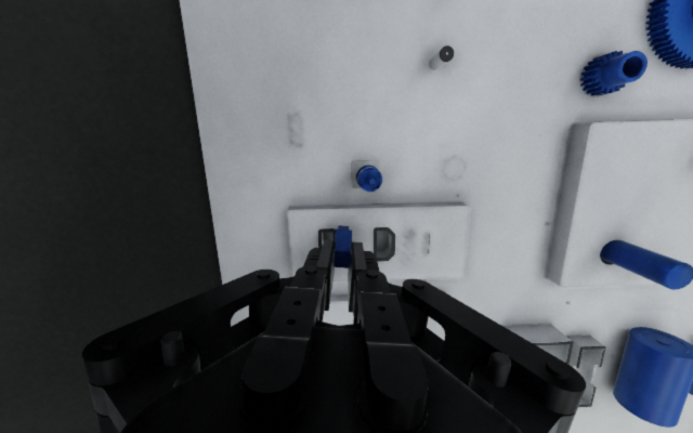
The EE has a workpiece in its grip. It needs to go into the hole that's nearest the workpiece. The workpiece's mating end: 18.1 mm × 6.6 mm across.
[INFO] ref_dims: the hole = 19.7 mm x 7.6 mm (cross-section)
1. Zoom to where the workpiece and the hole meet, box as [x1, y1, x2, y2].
[280, 190, 390, 300]
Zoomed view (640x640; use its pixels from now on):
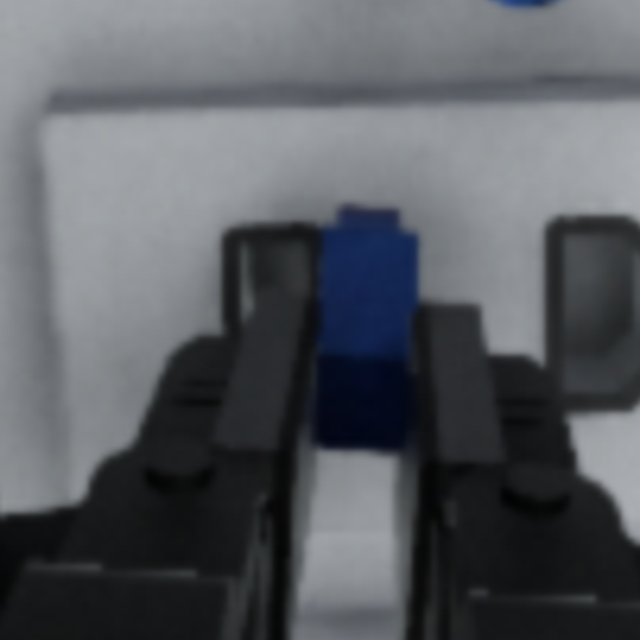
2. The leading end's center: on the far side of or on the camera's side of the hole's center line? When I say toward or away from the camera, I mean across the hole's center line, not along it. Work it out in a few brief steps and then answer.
Leading end at (363, 283), hole at (277, 326)
Gap along the axis ≈ 6.2 mm
Pushed straight in, it lands at (362, 265)
Its miss has a component of 65.6 px towards the camera
Scale that way ≈ 8.5 px/mm
Offset = 65.6 / 8.5 = 7.7 mm
Answer: Camera's side
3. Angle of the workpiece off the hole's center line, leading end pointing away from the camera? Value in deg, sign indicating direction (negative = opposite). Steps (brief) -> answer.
Leading end at (363, 283)
20 mm back along its center line: (362, 369)
If it were straight, that would be at (365, 352)
The difference has a component of 17.4 px away from the camera
At about 9.83 px/mm, that's 17.4 / 9.83 = 1.8 mm
Its rear end leans asin(1.8 / 20) = 5° that way, so its leading end points towards the camera
Answer: -5
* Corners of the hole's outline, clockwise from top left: (238, 244), (307, 241), (314, 407), (247, 409)
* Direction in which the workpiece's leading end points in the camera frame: [-0.01, -0.33, 0.94]
